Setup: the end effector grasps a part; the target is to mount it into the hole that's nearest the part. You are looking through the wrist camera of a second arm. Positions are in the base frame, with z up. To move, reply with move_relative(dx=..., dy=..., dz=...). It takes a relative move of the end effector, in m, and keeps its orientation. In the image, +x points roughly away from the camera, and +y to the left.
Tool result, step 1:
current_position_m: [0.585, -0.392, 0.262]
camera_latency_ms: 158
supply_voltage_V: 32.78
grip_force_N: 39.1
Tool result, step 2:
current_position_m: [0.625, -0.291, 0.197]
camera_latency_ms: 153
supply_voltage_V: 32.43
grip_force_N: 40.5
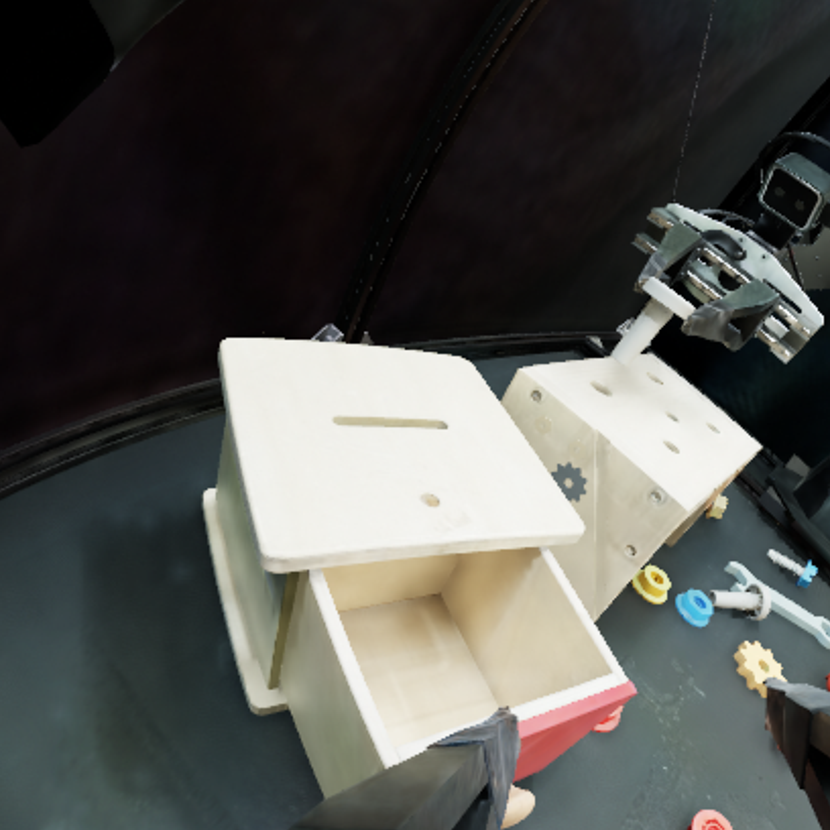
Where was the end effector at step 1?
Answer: [0.585, -0.392, 0.262]
